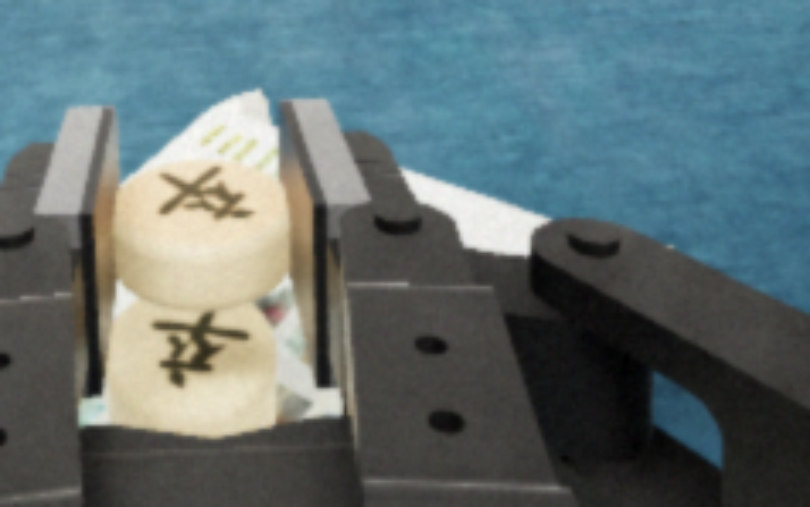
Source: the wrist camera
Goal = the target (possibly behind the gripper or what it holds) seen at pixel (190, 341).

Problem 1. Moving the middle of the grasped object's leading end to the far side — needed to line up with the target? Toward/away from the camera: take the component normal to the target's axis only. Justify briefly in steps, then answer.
Bottom at (202, 262), target at (190, 341)
Gap along the axis ≈ 17.2 mm
Pushed straight on, it lands at (205, 352)
Its miss has a component of 11.9 px to the near side
Scale that way ≈ 5.48 px/mm
Offset = 11.9 / 5.48 = 2.2 mm
=> Yes

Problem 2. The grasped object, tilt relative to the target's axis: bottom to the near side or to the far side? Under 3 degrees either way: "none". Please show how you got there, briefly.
Bottom at (202, 262)
10 mm back along its center line: (200, 196)
If it were straight, that would be at (201, 205)
The difference has a component of 9.8 px to the far side
At about 4.99 px/mm, that's 9.8 / 4.99 = 2.0 mm
Its back end leans asin(2.0 / 10) = 12° that way, so its bottom points to the near side
=> Near side
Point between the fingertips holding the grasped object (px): (200, 187)
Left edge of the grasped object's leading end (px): (111, 265)
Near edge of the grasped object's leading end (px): (205, 318)
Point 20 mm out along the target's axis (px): (186, 235)
